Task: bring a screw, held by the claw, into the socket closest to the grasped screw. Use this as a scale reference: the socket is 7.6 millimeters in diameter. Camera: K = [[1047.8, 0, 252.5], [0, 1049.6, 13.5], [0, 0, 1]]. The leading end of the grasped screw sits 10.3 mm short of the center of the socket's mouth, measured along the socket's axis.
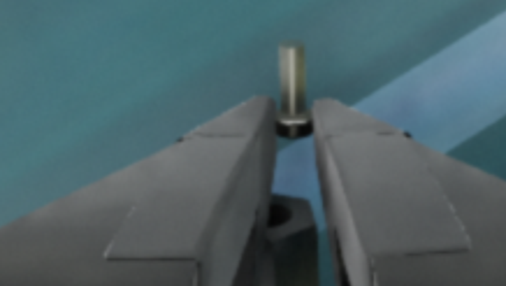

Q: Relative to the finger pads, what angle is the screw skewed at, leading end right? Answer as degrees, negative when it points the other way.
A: 0
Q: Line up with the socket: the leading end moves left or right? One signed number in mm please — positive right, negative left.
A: -4.8
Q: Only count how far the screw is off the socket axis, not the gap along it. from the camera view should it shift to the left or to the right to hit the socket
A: to the left
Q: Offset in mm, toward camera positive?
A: -8.1 mm
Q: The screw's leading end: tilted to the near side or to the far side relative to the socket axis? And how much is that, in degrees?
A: 0°
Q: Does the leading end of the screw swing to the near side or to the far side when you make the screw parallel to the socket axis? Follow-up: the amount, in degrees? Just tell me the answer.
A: 0°
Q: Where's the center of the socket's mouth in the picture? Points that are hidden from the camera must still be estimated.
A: [267, 215]
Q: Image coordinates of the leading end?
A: [294, 131]
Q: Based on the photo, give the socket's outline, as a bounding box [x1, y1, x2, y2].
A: [242, 203, 292, 227]
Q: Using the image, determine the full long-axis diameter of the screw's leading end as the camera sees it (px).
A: 43 px
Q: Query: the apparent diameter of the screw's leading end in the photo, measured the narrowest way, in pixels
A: 18 px
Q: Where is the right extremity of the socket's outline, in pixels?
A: [292, 214]
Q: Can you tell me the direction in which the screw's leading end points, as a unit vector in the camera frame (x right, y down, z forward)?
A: [0.04, 0.95, 0.30]
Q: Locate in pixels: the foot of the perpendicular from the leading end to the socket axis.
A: [264, 154]
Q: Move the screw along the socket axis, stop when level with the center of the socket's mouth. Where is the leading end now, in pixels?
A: [297, 189]
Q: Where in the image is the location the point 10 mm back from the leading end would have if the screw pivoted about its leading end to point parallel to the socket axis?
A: [292, 71]
